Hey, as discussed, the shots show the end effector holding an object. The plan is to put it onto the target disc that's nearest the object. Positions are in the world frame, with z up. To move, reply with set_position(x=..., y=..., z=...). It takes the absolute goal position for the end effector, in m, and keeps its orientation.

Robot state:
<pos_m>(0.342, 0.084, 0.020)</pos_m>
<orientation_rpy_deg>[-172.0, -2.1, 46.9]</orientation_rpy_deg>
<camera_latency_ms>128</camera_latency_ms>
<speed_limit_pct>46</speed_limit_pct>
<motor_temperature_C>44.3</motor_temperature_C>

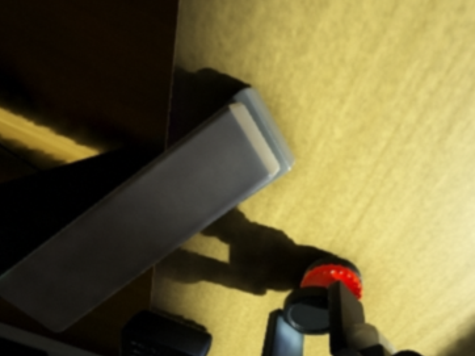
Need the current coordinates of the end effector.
(0.342, 0.084, 0.020)
